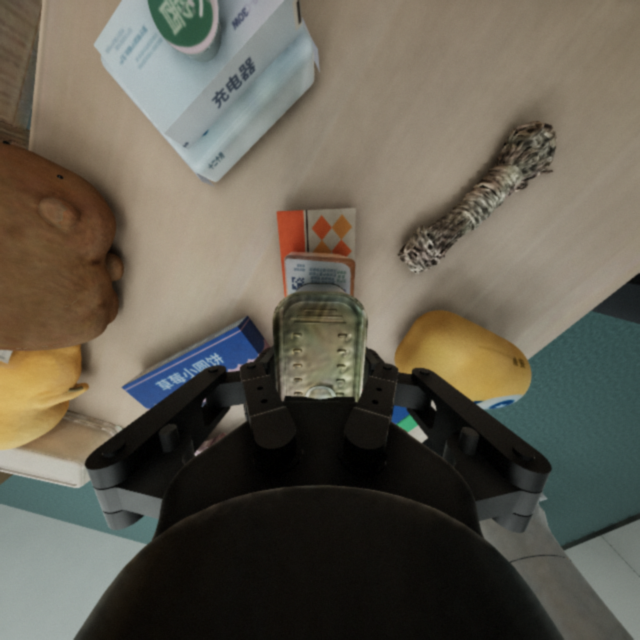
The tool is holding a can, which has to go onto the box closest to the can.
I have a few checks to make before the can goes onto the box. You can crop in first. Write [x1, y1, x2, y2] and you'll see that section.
[200, 150, 530, 480]
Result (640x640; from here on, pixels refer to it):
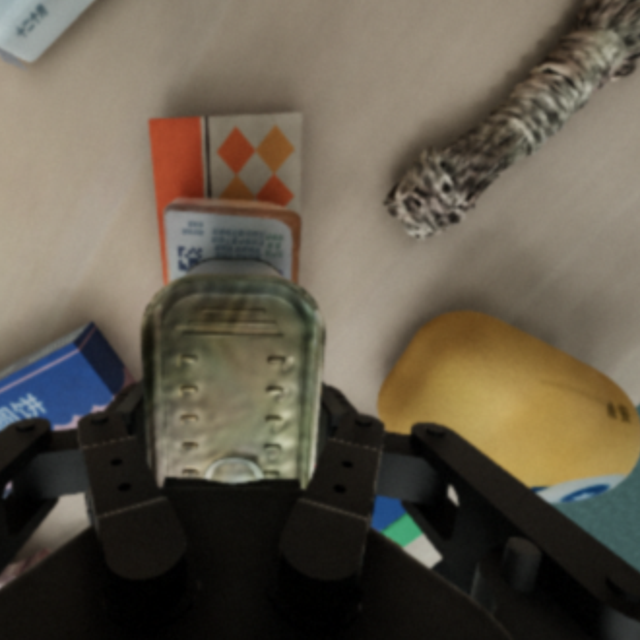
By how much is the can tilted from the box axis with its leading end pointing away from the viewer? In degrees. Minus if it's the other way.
7
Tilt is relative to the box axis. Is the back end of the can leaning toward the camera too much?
Yes
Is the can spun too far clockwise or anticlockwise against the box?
clockwise
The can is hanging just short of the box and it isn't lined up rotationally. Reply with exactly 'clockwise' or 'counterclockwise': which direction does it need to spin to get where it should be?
counterclockwise
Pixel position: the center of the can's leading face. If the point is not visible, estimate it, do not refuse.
(232,349)
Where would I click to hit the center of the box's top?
(231,311)
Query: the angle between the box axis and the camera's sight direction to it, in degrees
20
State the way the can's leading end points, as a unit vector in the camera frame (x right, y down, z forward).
[0.00, -0.27, 0.96]
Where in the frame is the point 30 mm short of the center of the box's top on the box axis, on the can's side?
(231,327)
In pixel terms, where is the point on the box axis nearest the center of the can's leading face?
(231,351)
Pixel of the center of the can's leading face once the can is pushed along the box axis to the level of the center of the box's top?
(232,310)
